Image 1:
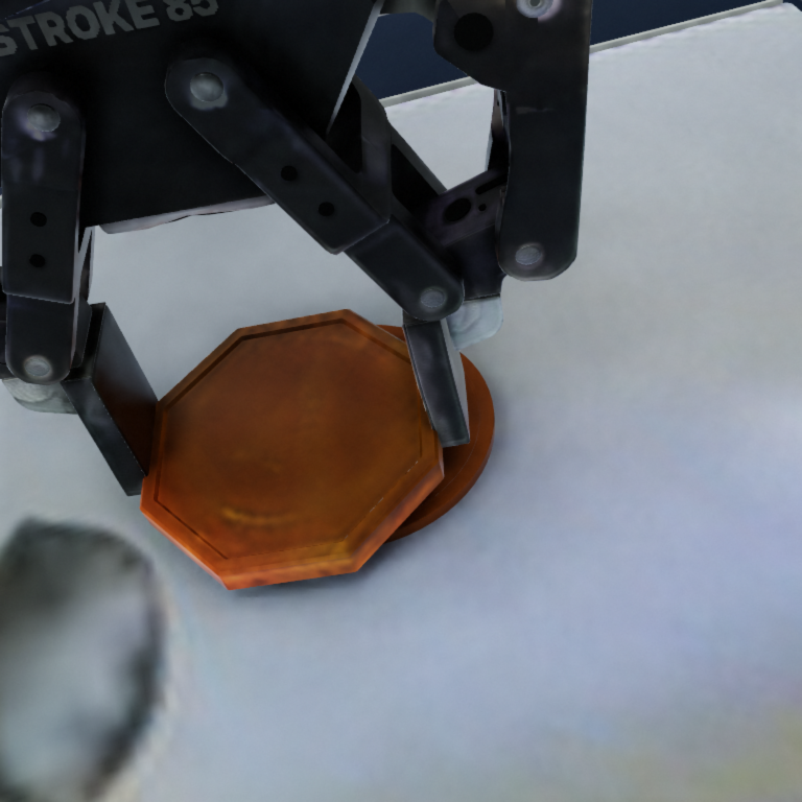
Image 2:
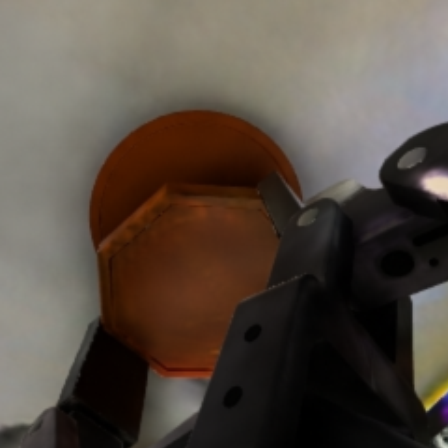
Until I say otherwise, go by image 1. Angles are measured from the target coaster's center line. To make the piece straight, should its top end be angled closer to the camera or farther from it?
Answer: It should be angled farther from the camera.
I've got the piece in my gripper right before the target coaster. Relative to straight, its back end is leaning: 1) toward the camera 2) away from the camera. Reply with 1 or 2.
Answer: 1
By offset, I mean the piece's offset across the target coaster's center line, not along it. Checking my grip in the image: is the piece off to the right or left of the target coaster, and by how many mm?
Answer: Left, 12.2 mm
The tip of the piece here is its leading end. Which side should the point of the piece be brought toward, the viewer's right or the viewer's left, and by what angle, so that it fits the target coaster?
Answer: The viewer's left, 5°
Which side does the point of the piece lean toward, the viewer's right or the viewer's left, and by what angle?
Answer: The viewer's right, 5°
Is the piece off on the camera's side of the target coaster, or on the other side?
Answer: the camera's side
